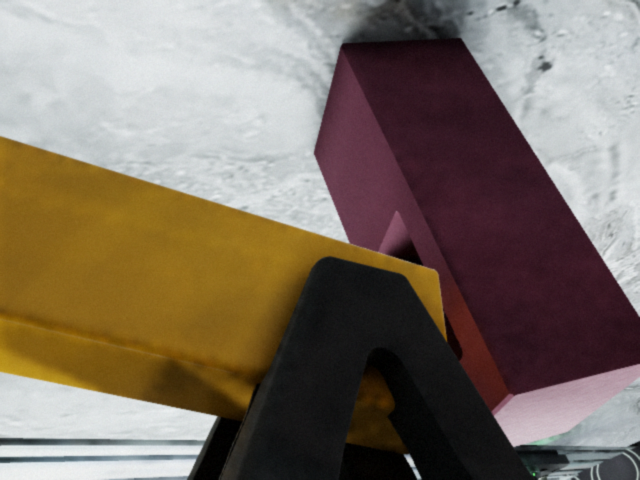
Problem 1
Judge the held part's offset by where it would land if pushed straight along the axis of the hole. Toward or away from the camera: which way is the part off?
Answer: Toward the camera

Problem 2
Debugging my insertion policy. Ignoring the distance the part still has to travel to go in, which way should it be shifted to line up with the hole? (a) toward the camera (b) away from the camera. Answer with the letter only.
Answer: b

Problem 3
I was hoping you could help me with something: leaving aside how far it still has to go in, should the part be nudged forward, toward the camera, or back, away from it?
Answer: back

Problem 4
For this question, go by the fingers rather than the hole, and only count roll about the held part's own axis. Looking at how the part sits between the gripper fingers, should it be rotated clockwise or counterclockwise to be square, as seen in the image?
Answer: Clockwise

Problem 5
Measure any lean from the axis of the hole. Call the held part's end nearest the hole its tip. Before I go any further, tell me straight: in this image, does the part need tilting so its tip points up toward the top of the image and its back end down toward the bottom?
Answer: Yes

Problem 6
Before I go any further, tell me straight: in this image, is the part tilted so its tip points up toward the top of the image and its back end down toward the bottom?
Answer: No

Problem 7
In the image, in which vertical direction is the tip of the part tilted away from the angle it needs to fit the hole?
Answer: Down

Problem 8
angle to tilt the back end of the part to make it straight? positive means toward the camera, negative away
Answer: -6°

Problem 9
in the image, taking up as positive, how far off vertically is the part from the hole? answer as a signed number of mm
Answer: -10.2 mm

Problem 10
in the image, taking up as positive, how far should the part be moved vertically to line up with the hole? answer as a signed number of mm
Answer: +10.2 mm

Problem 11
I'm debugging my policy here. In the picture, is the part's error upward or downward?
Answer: Downward
